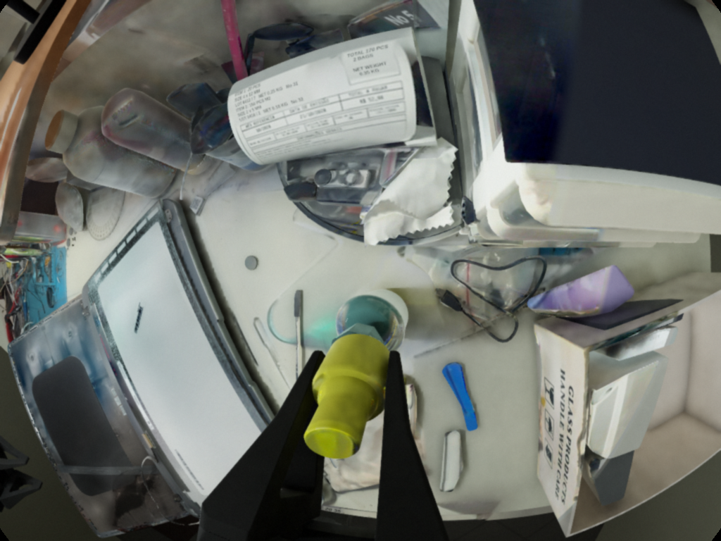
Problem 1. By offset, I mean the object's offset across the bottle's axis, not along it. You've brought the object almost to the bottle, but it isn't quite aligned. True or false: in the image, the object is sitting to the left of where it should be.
False
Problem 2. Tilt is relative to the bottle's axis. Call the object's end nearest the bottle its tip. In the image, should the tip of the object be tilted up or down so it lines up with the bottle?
down
